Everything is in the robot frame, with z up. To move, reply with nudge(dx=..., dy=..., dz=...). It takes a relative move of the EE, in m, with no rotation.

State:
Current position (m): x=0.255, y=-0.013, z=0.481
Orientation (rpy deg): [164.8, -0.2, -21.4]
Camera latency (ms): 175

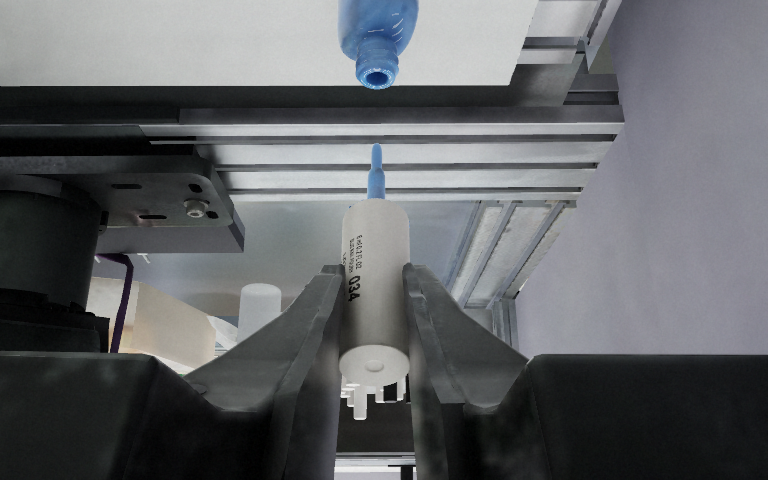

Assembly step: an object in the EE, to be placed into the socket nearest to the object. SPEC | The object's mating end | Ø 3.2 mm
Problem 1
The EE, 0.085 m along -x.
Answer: nudge(dx=-0.085, dy=0.000, dz=0.000)
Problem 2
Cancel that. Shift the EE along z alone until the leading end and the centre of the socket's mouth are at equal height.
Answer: nudge(dx=0.000, dy=0.000, dz=-0.019)
